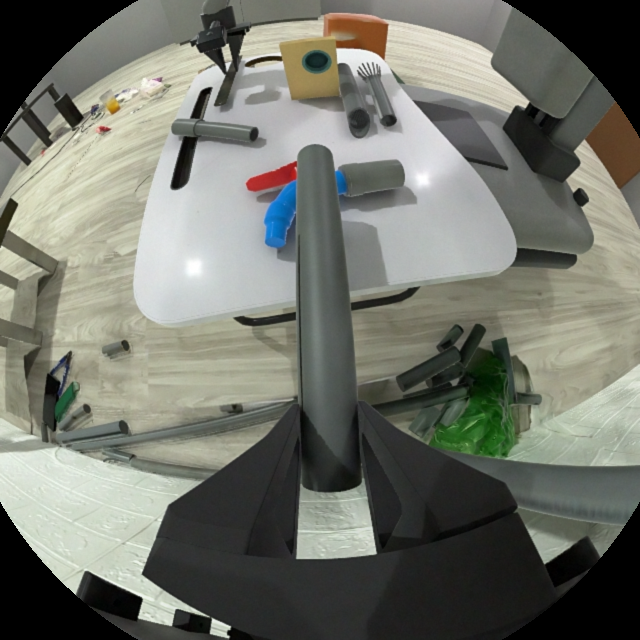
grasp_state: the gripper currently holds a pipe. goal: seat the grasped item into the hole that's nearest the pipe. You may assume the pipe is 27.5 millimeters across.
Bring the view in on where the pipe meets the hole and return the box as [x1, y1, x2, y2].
[170, 20, 460, 310]
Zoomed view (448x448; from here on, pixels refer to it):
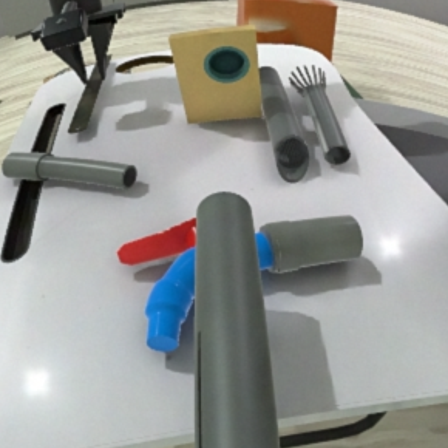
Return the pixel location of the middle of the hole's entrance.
(226, 64)
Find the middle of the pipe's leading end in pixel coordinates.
(224, 213)
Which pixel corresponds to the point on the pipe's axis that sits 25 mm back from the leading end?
(225, 243)
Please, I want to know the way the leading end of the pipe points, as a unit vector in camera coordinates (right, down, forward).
[-0.04, -0.95, 0.32]
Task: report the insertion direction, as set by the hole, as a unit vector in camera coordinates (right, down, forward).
[-0.02, -0.97, 0.24]
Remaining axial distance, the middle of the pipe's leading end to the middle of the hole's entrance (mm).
Unclear at this size: probably 184 to 225 mm. A closer look would help.
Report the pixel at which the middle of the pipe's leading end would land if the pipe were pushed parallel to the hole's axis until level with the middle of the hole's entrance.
(221, 74)
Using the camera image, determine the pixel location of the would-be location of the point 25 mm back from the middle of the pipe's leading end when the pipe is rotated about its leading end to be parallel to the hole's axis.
(224, 246)
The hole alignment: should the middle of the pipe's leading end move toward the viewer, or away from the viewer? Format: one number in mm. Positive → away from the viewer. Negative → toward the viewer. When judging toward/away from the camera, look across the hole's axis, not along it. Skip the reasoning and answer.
-9.8
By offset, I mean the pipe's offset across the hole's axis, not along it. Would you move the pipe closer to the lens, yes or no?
Yes
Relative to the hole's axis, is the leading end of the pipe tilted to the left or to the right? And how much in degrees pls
1 degree left
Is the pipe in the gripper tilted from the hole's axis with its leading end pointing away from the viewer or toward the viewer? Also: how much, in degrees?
5 degrees away
